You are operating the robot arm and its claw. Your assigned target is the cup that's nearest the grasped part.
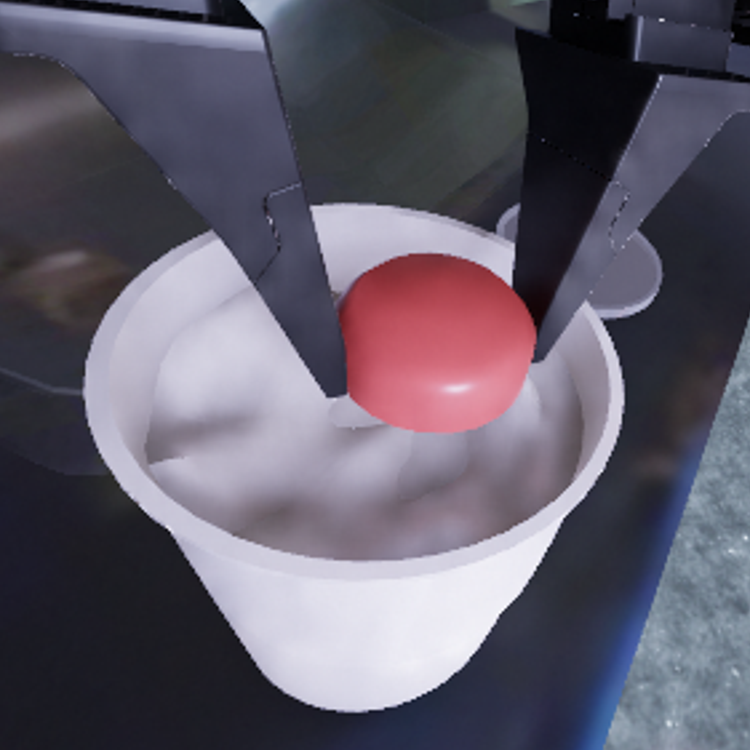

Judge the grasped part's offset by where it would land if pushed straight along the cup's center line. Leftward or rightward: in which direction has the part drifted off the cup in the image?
Rightward
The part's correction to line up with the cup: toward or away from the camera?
Away
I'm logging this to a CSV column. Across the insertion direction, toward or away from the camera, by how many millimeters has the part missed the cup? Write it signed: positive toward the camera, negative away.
5
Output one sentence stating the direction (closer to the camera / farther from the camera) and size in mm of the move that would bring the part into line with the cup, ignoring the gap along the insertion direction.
Move it 5 mm farther from the camera.
